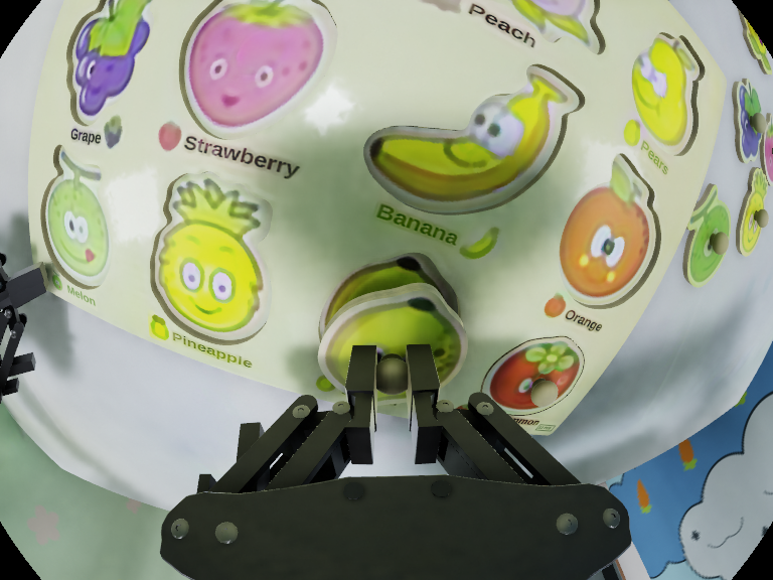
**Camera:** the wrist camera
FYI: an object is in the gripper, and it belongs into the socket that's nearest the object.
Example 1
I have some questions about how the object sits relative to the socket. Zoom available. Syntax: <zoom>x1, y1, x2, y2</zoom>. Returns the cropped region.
<zoom>230, 170, 530, 470</zoom>
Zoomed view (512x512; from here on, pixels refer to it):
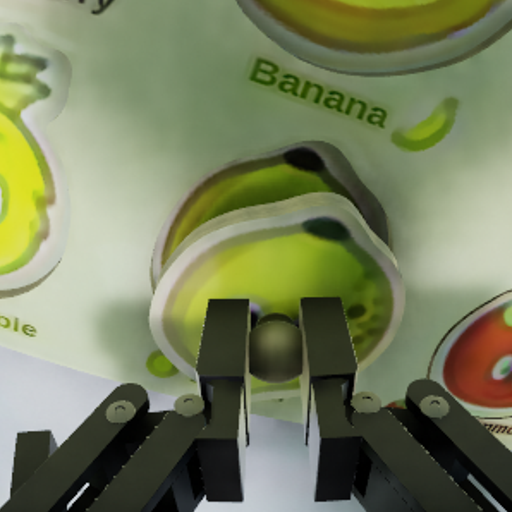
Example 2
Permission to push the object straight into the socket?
Not yet. Tilt the object's back end 4° to the right and 9° toward the viewer, pivoting on its leading end. Shift the object 3.2 mm toward the viewer. Then push it straight in.
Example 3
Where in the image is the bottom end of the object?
(276, 309)
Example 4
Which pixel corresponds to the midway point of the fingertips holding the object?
(275, 331)
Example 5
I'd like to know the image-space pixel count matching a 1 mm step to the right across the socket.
4.9
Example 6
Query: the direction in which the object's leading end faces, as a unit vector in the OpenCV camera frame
[-0.01, -0.58, 0.81]
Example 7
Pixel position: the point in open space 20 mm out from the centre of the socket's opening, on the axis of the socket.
(281, 336)
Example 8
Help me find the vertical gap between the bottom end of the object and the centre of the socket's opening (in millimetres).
8.1 mm
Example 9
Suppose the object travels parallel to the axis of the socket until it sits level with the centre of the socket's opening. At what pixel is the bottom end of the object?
(273, 286)
